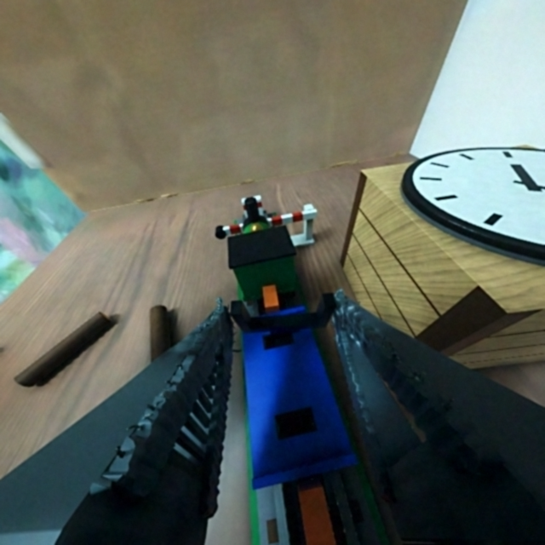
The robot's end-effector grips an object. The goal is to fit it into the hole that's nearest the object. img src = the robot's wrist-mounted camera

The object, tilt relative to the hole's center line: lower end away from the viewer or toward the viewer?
away
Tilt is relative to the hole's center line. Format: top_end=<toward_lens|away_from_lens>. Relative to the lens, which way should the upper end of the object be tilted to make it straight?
top_end=away_from_lens
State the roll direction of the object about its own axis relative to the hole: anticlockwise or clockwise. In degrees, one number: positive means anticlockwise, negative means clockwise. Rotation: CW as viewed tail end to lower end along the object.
-8
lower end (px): [284, 328]
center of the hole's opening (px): [277, 339]
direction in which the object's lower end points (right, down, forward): [0.08, 0.55, 0.83]
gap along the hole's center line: 19.7 mm
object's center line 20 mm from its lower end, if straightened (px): [282, 315]
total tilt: 7°
